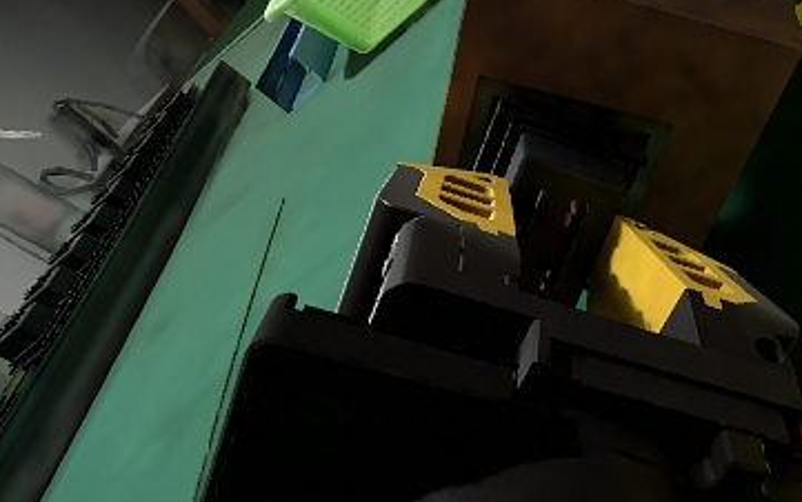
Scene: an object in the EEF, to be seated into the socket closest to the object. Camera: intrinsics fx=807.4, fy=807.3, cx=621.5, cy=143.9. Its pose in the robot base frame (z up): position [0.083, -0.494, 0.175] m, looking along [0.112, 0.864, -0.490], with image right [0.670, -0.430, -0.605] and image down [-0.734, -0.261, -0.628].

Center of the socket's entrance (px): (552, 176)
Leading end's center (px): (545, 193)
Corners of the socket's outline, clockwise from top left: (493, 94), (651, 134), (604, 247), (462, 215)
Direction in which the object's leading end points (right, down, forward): [-0.13, -0.34, 0.93]
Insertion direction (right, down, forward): [0.01, -0.62, 0.78]
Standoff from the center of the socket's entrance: 9.3 mm
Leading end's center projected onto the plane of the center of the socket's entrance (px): (548, 172)

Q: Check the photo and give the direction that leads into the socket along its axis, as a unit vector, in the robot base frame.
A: [0.55, 0.83, 0.00]

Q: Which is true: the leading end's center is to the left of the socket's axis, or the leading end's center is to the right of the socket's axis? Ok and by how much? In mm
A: Left, 1.5 mm

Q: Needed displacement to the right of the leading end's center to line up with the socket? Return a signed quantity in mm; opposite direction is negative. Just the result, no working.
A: 1.5

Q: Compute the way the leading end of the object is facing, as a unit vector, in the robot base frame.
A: [0.27, 0.95, -0.17]

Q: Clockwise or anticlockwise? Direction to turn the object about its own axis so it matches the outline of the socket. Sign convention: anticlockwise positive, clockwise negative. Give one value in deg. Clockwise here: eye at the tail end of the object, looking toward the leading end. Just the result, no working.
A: 7

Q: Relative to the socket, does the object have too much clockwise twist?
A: Yes.

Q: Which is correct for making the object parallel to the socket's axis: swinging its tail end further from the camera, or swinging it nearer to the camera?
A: Further

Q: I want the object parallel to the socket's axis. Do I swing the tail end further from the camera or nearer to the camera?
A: Further

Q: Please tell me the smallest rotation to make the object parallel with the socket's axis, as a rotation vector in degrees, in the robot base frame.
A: [8, -5, -17]

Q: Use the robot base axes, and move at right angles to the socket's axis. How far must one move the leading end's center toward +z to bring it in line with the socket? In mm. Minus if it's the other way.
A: -2.1

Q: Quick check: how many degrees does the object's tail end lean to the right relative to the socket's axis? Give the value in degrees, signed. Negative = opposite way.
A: 5

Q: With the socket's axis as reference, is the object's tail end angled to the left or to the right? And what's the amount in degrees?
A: Right, 5°
